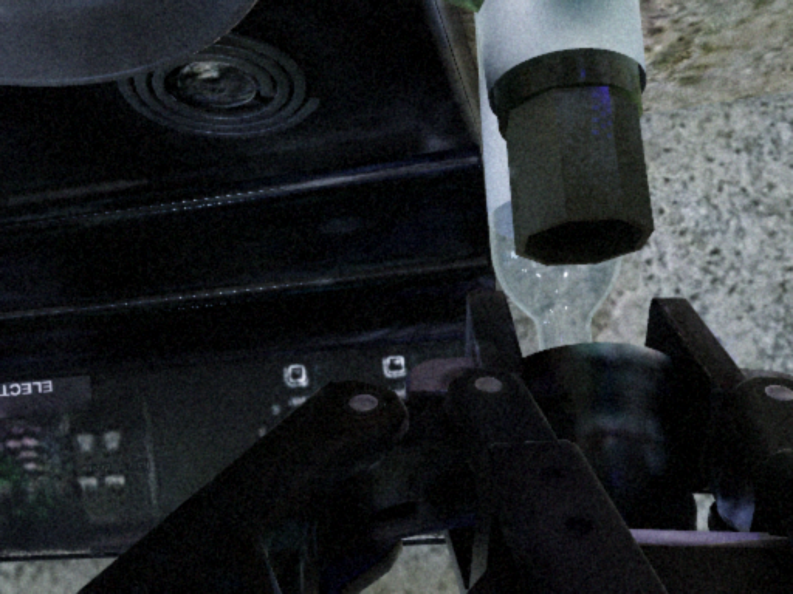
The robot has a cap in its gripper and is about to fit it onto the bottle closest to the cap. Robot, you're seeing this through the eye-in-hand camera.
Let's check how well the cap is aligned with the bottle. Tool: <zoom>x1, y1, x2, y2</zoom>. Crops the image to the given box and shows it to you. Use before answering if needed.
<zoom>423, 190, 793, 560</zoom>
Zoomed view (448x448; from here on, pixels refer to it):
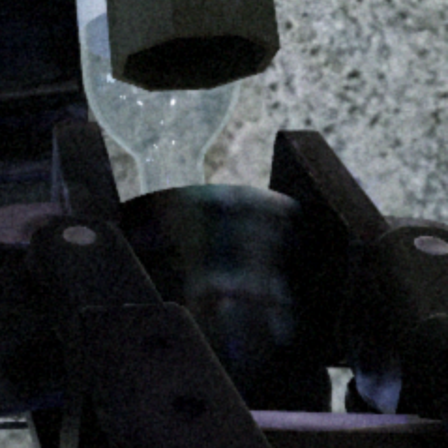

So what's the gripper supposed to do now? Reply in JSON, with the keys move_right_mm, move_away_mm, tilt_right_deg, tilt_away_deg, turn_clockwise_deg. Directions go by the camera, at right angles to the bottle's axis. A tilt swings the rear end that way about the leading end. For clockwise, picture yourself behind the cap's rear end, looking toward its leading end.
{"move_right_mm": 1.4, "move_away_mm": -6.1, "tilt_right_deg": 1, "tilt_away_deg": 10, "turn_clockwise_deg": 0}

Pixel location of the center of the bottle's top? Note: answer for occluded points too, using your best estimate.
(193, 63)

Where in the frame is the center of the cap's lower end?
(201, 225)

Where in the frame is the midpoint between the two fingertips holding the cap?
(182, 177)

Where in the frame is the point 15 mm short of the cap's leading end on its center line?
(209, 322)

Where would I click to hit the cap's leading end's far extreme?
(205, 261)

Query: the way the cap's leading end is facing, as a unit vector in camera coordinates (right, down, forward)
[0.02, -0.89, 0.46]

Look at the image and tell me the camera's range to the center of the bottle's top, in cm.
16.2 cm

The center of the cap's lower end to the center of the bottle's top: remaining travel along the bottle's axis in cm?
2.39 cm

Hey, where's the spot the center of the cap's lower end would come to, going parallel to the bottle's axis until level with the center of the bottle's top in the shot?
(185, 78)

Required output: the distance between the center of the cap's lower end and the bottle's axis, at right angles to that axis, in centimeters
0.62 cm

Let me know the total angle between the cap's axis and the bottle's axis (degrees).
10 deg
